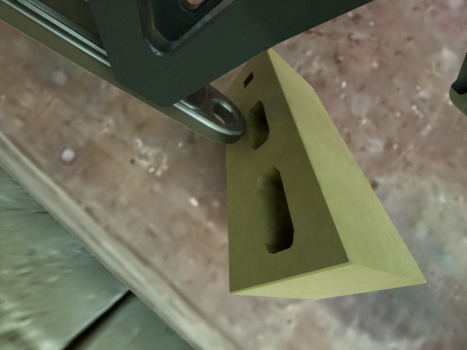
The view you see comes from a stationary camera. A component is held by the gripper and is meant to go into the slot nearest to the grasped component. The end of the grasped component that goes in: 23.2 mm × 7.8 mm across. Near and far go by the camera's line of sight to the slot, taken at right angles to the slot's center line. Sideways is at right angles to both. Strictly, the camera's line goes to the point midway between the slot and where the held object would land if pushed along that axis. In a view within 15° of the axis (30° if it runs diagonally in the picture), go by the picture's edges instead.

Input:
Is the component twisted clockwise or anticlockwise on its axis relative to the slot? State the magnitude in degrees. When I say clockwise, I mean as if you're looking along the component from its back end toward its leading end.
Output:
Clockwise, 5°

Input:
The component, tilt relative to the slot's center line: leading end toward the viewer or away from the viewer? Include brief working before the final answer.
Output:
If it were straight, the component would be seen about 63° from end-on
It's seen about 67° from end-on
Its back end leans 67 - 63 = 4° away from the viewer, so its leading end points toward the viewer
Final answer: Toward

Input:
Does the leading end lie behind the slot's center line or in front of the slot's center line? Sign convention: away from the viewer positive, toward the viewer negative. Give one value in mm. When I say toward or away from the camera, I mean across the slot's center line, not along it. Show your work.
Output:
Leading end at [244, 132], slot at [256, 124]
Gap along the axis ≈ 2.5 mm
Pushed straight in, it lands at [248, 135]
Its miss has a component of 1.0 px away from the viewer
Scale that way ≈ 1.16 px/mm
Offset = 1.0 / 1.16 = 0.9 mm
Final answer: 0.9

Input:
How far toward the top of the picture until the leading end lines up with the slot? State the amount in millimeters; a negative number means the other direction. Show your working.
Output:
Leading end at [244, 132], slot at [256, 124]
Gap along the axis ≈ 2.5 mm
Pushed straight in, it lands at [248, 135]
Its miss has a component of 13.7 px toward the bottom of the picture
Scale that way ≈ 2.51 px/mm
Offset = 13.7 / 2.51 = 5.5 mm
Final answer: 5.5

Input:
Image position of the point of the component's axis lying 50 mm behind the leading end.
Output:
[113, 48]

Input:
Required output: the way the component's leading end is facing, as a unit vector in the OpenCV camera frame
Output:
[0.80, 0.40, 0.44]

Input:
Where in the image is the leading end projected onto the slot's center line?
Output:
[252, 121]
